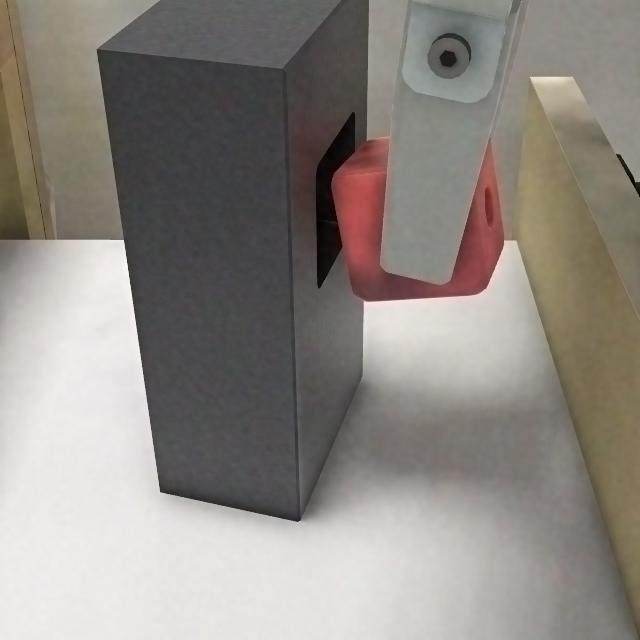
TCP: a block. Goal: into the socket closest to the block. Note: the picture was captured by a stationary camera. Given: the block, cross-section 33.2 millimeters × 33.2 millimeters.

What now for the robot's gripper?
Tilt the block's tail end 12.7° down in the image and 5.6° farther from the camera, pivoting on its leading end. Roll it 9.7° counterclockwise, as seen from its tail end. Move the block 4.3 mm up in the image and 1.6 mm closer to the camera. Then slide it straight in.
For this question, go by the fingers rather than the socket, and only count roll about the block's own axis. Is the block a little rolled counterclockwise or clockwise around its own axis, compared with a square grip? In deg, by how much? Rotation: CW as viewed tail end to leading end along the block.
Clockwise, 8.2°
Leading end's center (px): [357, 219]
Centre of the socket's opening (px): [336, 199]
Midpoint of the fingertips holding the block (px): [429, 236]
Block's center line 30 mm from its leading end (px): [476, 208]
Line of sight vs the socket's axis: 75.9°
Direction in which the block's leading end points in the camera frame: [-0.93, 0.05, 0.35]
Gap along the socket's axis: 5.5 mm
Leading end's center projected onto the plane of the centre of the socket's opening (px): [335, 216]
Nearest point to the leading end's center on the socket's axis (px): [358, 202]
